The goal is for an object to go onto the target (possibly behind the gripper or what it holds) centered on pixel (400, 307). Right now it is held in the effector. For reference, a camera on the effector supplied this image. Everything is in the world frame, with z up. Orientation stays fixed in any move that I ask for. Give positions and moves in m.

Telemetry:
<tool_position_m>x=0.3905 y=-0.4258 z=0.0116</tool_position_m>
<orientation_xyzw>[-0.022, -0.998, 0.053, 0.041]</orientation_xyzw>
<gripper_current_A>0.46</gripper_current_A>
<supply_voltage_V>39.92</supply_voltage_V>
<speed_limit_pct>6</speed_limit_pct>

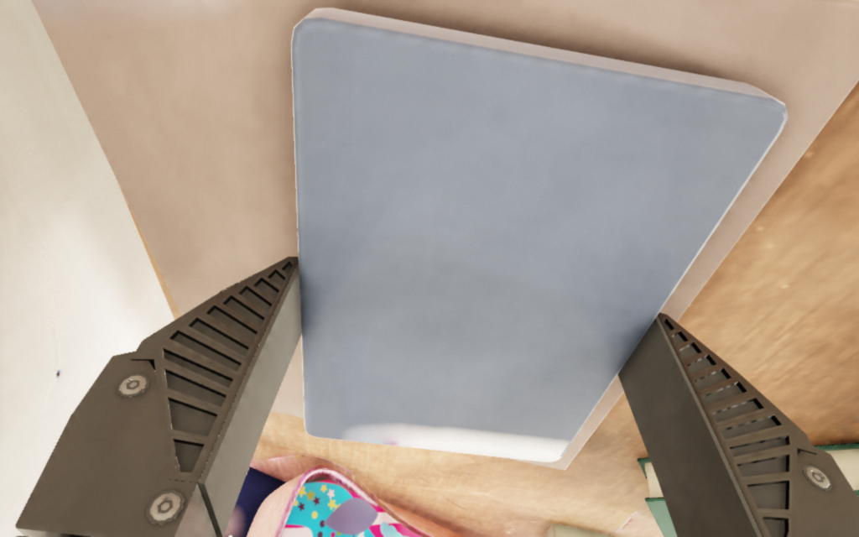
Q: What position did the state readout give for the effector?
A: x=0.3905 y=-0.4258 z=0.0116

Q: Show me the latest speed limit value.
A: 6%

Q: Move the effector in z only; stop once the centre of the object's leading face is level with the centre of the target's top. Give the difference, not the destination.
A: x=0.0000 y=0.0000 z=-0.0153
